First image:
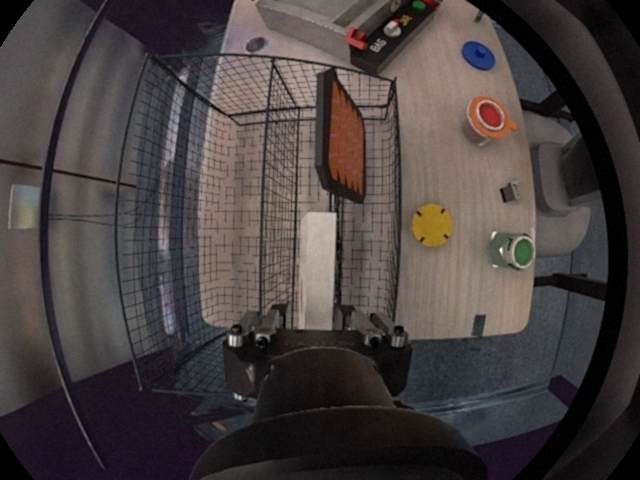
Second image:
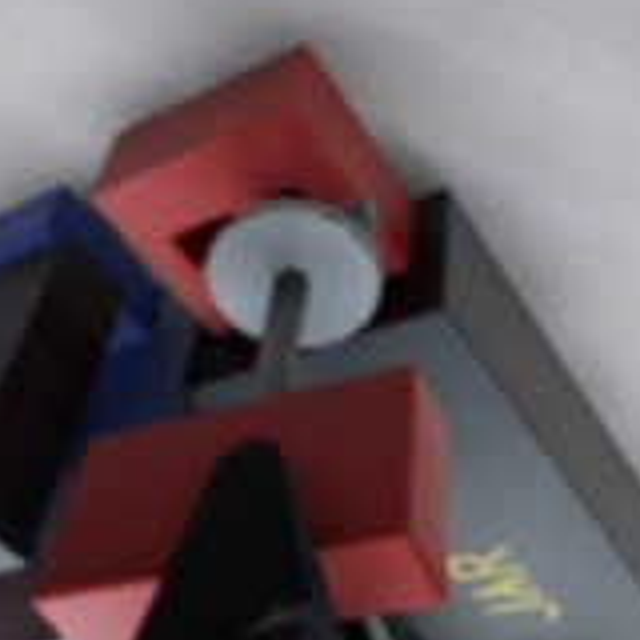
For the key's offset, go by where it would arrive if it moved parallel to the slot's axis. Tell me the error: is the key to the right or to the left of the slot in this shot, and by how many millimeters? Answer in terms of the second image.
To the right, 9.3 millimeters
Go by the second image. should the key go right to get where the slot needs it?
no
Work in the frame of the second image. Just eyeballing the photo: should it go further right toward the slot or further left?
It should go further left.
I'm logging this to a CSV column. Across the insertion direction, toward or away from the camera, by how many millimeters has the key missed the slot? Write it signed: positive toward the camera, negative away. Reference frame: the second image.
11.9
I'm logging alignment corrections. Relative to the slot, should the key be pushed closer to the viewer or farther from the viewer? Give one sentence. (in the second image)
It should be pushed farther from the viewer.
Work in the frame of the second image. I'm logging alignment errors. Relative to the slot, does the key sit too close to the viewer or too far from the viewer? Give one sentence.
It sits too close to the viewer.
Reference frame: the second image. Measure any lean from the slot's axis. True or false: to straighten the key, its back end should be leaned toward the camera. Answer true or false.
false
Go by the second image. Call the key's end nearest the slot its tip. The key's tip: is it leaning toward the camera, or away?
away
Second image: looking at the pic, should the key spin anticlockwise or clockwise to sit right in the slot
anticlockwise
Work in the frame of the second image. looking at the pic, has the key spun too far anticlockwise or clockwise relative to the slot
clockwise
